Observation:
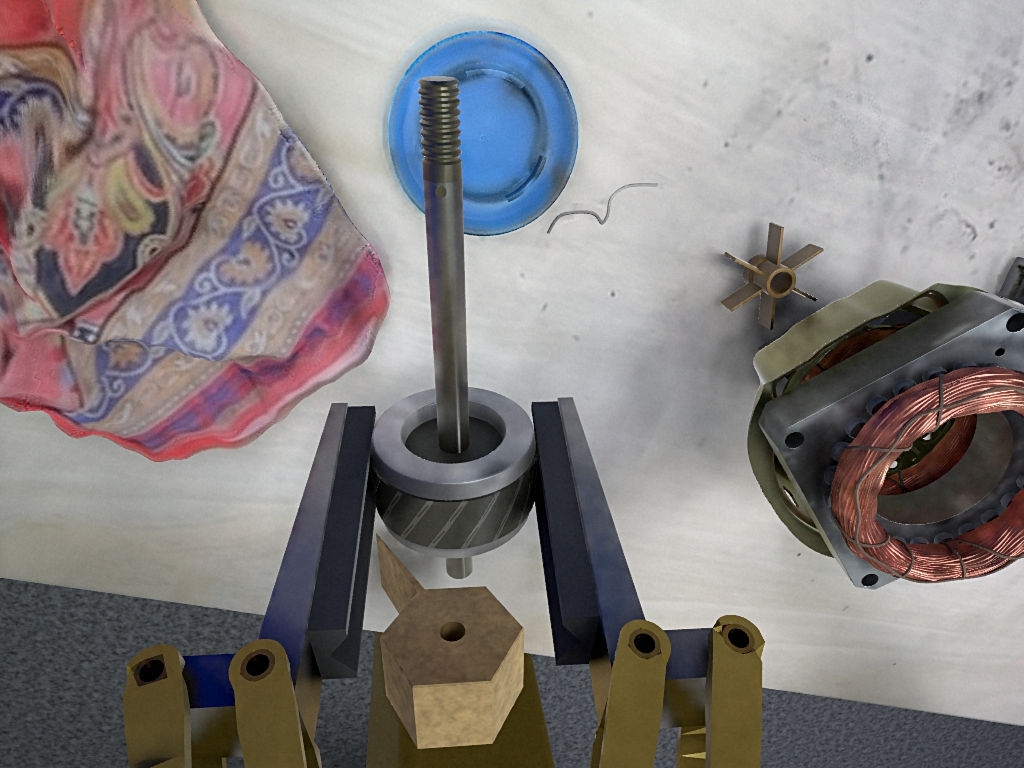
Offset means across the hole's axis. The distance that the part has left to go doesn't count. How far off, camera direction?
8.9 mm too close to the camera.
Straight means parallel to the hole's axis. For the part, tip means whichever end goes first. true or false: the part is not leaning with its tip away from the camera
false
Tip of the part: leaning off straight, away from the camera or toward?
Away
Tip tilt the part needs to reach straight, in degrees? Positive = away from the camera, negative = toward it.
-7°
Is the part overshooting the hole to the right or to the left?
right
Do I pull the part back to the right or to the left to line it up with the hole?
left
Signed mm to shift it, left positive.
3.2 mm
